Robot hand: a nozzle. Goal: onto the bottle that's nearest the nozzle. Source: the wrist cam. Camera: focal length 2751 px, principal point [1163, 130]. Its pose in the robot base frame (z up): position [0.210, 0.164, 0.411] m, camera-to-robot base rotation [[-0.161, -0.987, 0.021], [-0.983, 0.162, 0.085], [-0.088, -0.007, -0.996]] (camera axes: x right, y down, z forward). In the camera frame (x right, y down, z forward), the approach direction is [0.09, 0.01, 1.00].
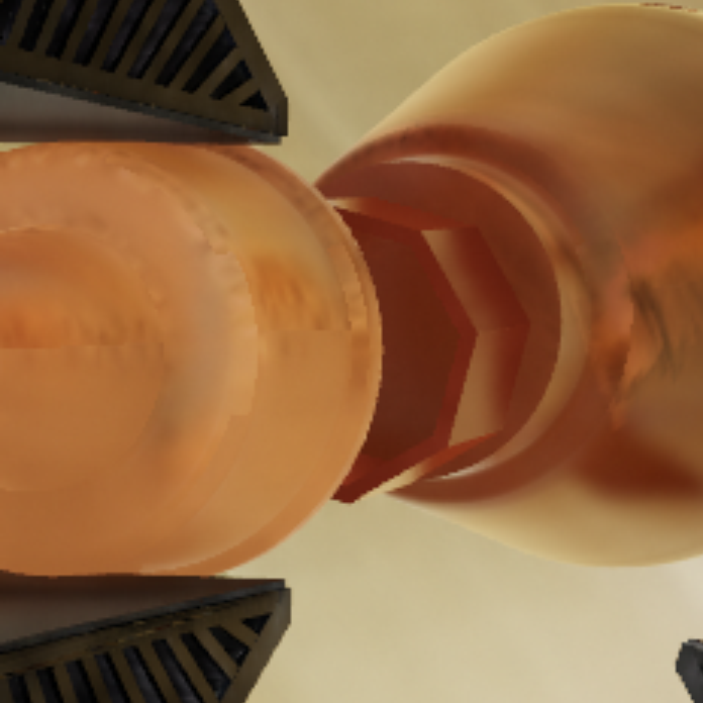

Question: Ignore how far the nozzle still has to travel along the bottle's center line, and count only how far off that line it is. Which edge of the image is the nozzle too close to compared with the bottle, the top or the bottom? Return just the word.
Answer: top
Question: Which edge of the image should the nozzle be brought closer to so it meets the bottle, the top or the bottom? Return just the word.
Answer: bottom
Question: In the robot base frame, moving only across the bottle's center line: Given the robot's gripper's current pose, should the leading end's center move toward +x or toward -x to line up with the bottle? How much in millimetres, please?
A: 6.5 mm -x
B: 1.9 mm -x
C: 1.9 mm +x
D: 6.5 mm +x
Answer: B
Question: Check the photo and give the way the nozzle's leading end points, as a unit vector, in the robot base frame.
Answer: [-0.07, -0.02, -1.00]
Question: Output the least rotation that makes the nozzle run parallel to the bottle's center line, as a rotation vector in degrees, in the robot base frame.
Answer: [1, -4, 0]
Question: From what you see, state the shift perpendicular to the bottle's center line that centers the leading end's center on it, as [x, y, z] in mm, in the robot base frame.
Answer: [-1.9, 0.1, 0.0]
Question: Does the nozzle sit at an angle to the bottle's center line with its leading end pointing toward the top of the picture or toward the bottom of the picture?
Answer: down
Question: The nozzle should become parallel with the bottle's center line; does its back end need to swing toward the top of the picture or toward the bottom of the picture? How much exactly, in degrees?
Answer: 4 deg down
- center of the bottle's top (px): [329, 351]
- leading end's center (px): [170, 354]
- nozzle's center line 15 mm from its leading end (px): [63, 356]
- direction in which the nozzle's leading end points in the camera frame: [0.12, 0.07, 0.99]
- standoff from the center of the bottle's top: 28.9 mm
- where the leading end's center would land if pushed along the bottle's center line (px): [327, 328]
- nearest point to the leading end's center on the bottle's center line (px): [172, 381]
